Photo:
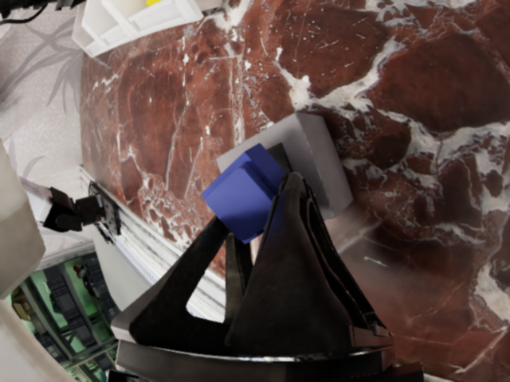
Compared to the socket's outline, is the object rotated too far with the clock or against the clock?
against

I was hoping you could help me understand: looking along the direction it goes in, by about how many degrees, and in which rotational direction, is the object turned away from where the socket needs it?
14.6° counterclockwise

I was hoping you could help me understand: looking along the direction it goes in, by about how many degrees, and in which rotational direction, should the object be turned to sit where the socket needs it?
14.6° clockwise

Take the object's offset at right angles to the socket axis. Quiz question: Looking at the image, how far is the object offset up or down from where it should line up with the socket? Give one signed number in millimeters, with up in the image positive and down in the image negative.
+1.1 mm

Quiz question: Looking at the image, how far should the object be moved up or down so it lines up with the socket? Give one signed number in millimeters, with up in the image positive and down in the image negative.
-1.1 mm

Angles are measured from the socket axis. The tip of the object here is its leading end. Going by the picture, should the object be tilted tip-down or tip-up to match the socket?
tip-down

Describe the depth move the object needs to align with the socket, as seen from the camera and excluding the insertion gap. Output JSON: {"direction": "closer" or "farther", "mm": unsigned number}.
{"direction": "farther", "mm": 2.8}

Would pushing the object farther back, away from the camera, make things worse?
No

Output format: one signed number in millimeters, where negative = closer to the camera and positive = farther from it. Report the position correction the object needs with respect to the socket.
2.8

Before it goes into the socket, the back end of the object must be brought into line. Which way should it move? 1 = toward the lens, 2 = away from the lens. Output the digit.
2

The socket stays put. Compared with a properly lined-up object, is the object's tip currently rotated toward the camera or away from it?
The tip is rotated 13.6° away from the camera.
